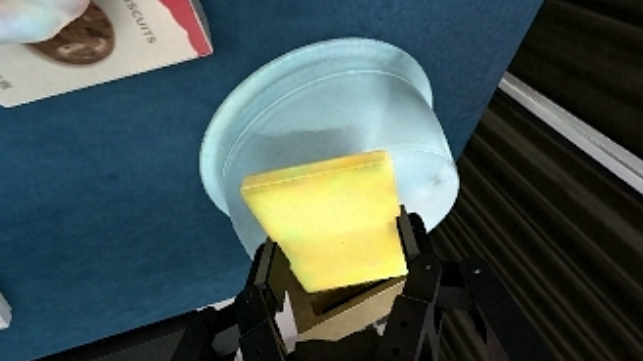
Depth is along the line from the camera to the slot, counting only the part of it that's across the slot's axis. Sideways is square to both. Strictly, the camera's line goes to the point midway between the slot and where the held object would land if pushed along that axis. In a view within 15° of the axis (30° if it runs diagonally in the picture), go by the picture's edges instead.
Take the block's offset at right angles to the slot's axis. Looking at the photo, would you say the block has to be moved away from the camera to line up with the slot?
No
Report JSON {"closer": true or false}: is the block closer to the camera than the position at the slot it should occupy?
{"closer": false}
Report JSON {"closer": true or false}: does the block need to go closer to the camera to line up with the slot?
{"closer": true}
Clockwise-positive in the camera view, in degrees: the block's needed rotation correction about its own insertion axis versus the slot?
-15.9°
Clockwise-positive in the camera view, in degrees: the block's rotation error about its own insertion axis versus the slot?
15.9°
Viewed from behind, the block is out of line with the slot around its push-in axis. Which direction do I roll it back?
Counterclockwise
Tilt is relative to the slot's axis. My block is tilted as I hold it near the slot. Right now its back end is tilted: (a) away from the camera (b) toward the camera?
a
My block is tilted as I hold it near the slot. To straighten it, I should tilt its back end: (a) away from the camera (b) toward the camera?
b
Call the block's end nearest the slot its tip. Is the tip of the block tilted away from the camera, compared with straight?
No
